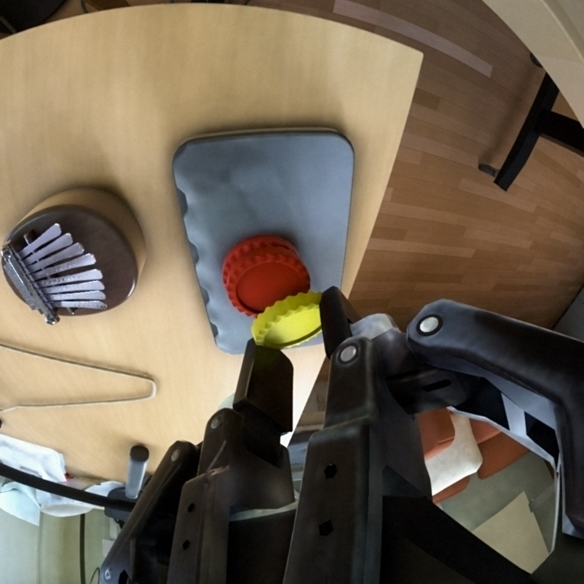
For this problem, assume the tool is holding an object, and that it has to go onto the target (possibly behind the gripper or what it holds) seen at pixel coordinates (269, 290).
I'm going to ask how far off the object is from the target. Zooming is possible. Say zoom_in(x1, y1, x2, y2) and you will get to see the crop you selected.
zoom_in(190, 170, 410, 390)
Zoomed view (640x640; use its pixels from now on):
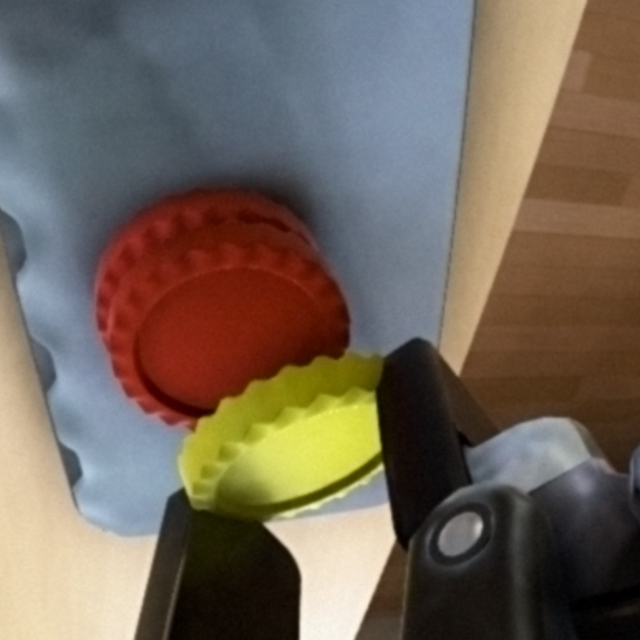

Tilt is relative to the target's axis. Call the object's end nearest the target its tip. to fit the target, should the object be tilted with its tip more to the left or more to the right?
right

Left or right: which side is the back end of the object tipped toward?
Right

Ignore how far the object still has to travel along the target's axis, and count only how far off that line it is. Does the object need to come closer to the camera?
Yes.

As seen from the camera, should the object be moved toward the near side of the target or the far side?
near

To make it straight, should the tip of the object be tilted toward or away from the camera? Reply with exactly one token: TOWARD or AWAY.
AWAY

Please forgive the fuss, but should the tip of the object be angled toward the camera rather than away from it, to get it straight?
No
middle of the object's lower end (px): (294, 426)
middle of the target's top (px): (232, 349)
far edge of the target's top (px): (253, 432)
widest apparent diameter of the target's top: 245 px
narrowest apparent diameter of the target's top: 186 px
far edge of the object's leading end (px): (298, 475)
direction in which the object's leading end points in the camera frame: [-0.36, -0.79, 0.50]
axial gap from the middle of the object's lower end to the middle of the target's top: 8 mm
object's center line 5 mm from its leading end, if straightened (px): (302, 454)
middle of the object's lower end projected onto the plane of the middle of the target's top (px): (283, 383)
